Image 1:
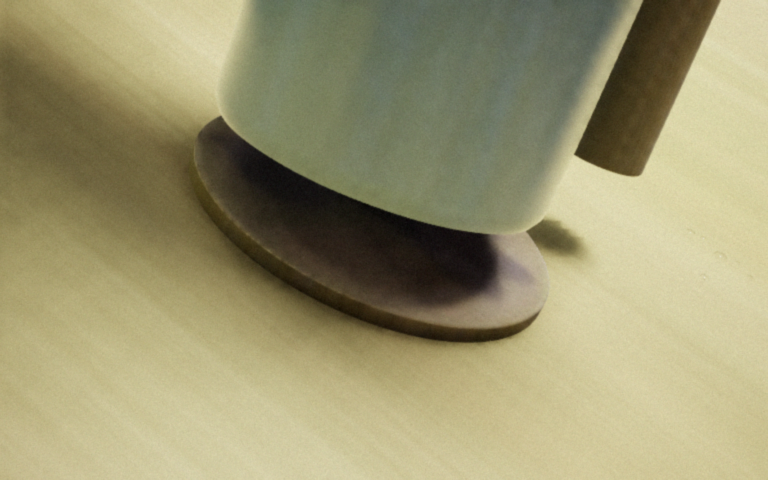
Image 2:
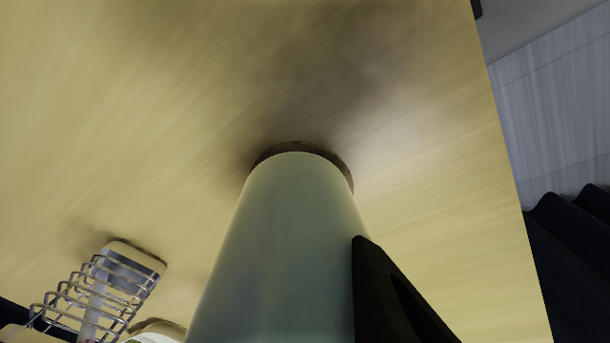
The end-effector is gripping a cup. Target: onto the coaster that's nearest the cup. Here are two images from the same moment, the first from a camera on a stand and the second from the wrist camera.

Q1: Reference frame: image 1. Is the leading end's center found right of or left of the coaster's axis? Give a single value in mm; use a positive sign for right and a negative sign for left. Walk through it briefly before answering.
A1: Leading end at (379,156), coaster at (377,207)
Gap along the axis ≈ 13.1 mm
Pushed straight on, it lands at (357,204)
Its miss has a component of 19.1 px left
Scale that way ≈ 4.32 px/mm
Offset = 19.1 / 4.32 = 4.4 mm
Answer: -4.4
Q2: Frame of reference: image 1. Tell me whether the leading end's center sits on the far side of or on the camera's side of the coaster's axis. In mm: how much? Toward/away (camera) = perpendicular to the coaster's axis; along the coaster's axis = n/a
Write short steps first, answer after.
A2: Image 1: leading end at (379,156), coaster at (377,207)
Image 2: leading end at (296,196), coaster at (299,192)
Let g be the gap along the axis, d the offset away from image 1's camera, and s the offset to the right in image 1
s ≈ -4.4 mm
In image 1 it looks 10.6 mm out along the axis: 0.91 g + 0.42 d = 10.6
In image 2 it looks -1.5 mm across the axis (right is positive): 0.96 d - 0.29 s = -1.5
Solving: g = 13.0 mm, d = -2.9 mm
Answer: camera's side, 2.9 mm
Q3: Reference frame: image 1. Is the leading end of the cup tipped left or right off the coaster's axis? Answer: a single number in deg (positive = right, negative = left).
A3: 4
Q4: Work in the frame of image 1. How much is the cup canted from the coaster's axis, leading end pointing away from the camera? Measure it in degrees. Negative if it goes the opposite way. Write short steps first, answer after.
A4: If it were straight, the cup would be seen about 67° from end-on
It's seen about 75° from end-on
Its rear end leans 75 - 67 = 8° away from the camera, so its leading end points towards the camera
Answer: -8
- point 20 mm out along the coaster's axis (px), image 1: (411,134)
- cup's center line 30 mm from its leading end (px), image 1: (427,32)
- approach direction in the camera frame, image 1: [-0.39, 0.81, 0.44]
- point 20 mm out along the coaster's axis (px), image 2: (296,208)
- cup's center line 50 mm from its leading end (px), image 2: (297,253)
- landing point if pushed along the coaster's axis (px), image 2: (299,187)
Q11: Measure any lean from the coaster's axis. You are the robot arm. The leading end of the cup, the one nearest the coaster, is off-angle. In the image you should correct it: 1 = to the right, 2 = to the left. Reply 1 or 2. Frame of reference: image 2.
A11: 1
